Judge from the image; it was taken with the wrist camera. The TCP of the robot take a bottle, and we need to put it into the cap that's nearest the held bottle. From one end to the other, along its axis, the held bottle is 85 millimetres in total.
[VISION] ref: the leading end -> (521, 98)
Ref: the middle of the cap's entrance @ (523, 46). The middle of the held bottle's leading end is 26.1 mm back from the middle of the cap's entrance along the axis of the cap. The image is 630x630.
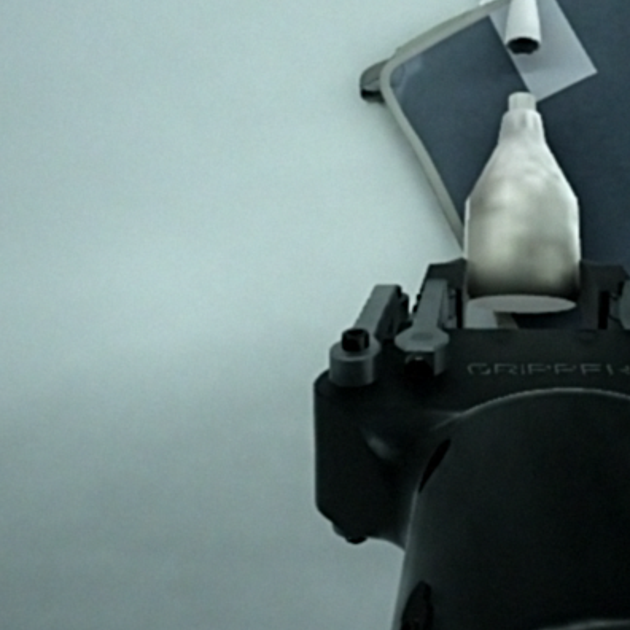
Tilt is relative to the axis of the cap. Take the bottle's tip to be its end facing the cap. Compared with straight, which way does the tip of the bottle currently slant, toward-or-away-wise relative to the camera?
Away from the camera
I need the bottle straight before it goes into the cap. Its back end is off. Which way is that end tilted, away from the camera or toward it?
Toward the camera.
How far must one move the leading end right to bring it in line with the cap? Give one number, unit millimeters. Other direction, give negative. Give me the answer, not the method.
0.2
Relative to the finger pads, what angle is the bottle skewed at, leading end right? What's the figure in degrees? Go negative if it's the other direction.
1
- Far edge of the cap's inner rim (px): (523, 53)
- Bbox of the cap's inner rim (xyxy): [508, 37, 538, 53]
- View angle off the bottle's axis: 61°
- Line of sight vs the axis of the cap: 58°
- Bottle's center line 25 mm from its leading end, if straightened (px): (521, 153)
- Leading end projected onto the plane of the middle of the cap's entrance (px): (522, 46)
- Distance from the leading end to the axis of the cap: 0.2 mm
